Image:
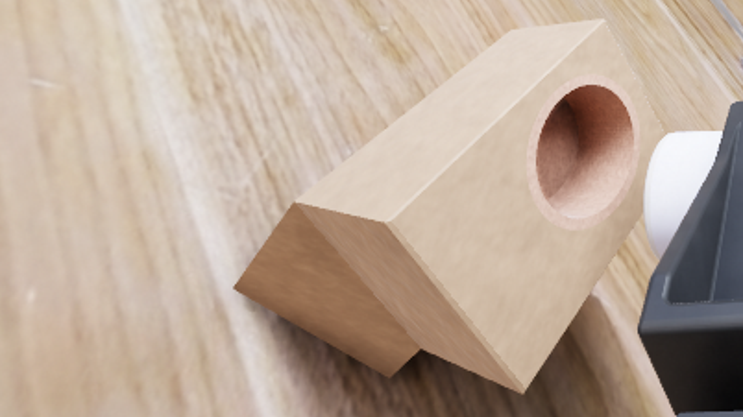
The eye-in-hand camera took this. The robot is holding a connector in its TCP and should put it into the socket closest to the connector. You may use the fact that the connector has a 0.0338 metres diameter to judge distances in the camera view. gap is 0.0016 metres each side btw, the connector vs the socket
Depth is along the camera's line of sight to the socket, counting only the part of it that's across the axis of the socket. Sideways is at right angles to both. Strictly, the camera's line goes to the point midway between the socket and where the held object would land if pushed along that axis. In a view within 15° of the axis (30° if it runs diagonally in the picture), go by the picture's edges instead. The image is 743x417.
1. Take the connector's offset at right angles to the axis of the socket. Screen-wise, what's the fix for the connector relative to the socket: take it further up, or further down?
Take it further up on the screen.
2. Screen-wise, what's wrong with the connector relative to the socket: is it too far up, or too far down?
It's too far down on the screen.
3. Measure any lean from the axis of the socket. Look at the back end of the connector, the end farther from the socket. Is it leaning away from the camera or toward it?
Away
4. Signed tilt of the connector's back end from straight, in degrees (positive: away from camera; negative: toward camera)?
+15°
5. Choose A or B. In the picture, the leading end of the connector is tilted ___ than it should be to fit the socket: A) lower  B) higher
A
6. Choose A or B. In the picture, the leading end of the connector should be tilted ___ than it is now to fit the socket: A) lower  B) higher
B
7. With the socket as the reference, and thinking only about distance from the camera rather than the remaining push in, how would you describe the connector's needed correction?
Closer to the camera
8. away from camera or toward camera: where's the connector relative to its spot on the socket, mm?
away from camera, 11.2 mm
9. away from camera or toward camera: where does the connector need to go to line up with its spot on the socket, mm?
toward camera, 11.2 mm
